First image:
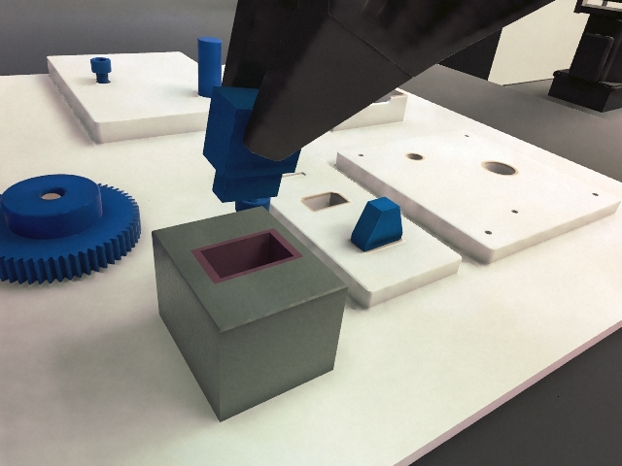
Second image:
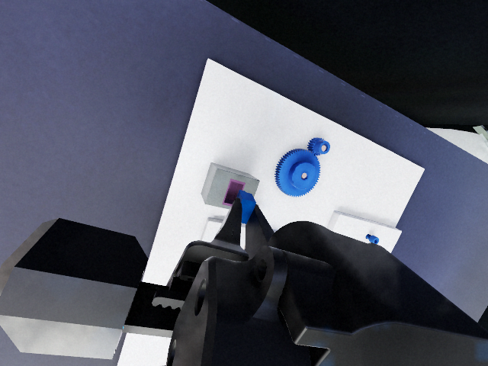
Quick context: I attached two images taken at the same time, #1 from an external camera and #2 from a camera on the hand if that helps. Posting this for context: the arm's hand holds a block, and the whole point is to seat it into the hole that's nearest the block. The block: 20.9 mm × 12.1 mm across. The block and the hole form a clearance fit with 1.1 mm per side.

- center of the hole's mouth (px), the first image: (247, 253)
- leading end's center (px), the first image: (243, 191)
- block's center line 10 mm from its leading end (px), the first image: (251, 158)
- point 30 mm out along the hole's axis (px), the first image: (250, 157)
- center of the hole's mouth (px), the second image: (234, 193)
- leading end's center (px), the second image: (240, 198)
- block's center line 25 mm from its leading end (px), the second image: (244, 211)
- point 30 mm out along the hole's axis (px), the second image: (243, 204)
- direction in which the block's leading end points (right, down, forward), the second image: [-0.16, -0.35, 0.92]
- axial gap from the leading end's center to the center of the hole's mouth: 20.6 mm
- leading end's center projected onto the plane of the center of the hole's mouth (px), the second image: (234, 191)
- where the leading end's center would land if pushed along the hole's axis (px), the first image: (241, 255)
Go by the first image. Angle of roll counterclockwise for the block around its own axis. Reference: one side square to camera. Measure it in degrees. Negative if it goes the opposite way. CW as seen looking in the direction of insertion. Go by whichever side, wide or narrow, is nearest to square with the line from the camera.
35
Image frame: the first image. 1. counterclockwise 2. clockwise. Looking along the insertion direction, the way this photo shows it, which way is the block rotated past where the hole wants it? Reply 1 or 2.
1
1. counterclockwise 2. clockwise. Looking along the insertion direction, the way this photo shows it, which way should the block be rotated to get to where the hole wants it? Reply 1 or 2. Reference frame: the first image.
2
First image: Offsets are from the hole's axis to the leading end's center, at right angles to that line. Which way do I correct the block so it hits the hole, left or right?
right
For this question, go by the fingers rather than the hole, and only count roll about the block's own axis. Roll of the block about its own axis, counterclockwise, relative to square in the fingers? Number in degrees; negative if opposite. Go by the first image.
5
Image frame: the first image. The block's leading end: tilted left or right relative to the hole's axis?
left
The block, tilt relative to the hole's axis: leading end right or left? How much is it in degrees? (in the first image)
left, 10 degrees
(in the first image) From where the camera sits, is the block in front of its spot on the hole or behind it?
in front
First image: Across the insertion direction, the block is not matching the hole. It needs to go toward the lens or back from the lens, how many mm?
Back from the lens, 1.2 mm.
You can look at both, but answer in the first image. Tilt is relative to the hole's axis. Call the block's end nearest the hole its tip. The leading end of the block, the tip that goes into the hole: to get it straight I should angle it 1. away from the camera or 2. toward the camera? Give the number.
2
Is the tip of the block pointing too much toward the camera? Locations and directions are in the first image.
No
